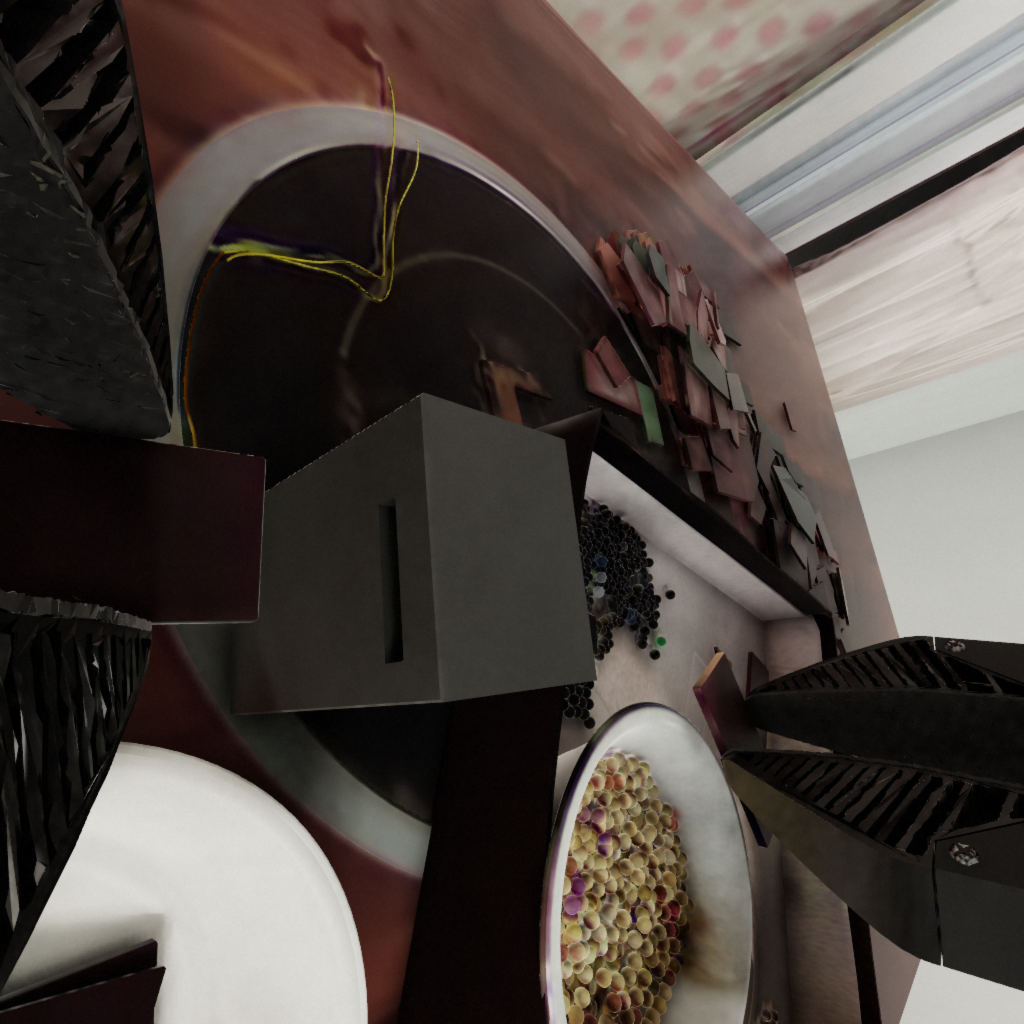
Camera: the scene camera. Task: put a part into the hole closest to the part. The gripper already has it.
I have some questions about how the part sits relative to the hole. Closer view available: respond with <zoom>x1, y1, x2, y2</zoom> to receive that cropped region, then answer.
<zoom>0, 380, 530, 910</zoom>
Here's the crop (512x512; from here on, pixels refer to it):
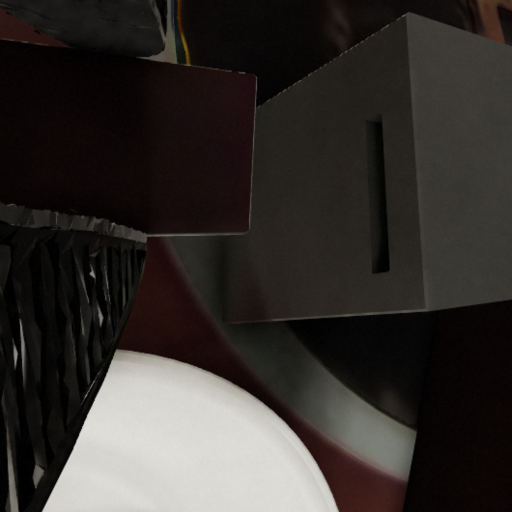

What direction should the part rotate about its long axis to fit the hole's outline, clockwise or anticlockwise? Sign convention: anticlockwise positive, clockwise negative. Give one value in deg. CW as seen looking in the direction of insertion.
3

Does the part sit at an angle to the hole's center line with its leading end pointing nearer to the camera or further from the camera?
Nearer

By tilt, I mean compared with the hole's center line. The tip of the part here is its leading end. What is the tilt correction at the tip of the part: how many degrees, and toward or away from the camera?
8° away from the camera

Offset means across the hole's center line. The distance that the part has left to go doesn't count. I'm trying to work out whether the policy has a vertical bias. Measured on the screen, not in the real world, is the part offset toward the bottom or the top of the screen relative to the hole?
Top

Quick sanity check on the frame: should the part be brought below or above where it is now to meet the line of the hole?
Below

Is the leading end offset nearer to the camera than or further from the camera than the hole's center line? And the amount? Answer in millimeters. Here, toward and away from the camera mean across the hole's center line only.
Further, 4.2 mm

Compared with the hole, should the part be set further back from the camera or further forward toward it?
Further forward

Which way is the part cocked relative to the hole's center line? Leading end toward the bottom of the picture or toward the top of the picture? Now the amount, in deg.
Up, 1°
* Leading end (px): (252, 152)
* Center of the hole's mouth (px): (377, 191)
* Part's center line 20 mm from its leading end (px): (102, 142)
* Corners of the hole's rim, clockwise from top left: (365, 120), (381, 112), (389, 271), (372, 274)
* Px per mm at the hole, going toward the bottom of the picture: 5.5
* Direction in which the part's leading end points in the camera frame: [0.78, 0.10, 0.61]
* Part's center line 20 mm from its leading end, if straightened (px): (105, 139)
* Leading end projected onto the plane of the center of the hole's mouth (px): (366, 162)
